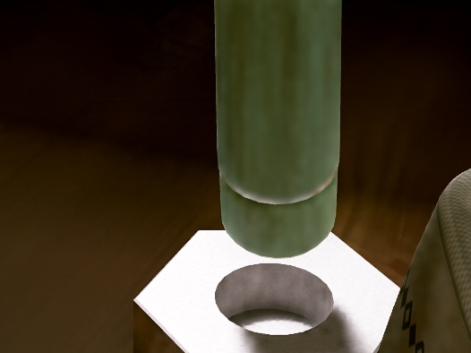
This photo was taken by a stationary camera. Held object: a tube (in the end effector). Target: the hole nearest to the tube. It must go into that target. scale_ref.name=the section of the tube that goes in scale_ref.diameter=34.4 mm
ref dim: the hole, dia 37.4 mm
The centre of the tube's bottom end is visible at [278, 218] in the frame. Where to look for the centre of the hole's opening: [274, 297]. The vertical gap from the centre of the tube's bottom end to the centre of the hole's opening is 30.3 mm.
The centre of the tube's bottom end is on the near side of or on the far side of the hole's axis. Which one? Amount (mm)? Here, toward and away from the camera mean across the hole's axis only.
0 mm
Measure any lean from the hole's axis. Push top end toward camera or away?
away
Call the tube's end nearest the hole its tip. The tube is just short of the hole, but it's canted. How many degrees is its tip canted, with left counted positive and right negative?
-2.7°
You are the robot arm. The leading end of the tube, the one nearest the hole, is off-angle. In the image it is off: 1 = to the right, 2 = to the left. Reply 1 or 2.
1
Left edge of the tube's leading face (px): [222, 216]
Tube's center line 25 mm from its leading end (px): [278, 161]
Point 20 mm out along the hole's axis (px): [277, 245]
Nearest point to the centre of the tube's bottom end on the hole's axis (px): [279, 218]
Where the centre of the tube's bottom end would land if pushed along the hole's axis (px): [272, 297]
